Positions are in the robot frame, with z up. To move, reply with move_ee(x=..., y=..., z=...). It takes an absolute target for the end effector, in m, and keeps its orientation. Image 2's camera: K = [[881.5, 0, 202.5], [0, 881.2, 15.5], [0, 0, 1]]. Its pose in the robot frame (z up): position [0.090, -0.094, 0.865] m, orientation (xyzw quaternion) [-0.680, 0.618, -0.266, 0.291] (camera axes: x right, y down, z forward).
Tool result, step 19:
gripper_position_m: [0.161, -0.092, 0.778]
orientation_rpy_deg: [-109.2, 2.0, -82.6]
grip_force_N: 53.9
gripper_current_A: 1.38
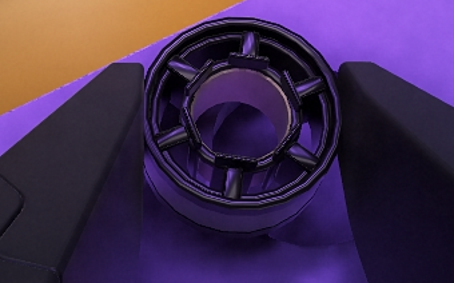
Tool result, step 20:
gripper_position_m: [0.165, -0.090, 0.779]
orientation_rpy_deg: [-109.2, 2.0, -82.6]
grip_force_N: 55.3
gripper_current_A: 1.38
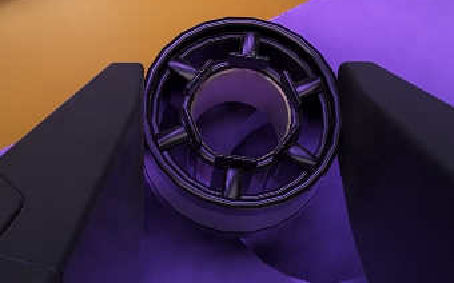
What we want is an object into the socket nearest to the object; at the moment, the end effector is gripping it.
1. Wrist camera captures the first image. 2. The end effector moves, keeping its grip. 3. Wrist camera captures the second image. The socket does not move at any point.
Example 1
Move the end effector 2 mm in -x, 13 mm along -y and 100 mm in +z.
move_ee(x=0.163, y=-0.103, z=0.879)

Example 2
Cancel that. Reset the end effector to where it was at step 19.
move_ee(x=0.161, y=-0.092, z=0.778)

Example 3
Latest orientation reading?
[-109.2, 2.0, -82.6]

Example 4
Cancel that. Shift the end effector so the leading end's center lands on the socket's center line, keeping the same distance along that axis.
move_ee(x=0.162, y=-0.102, z=0.777)
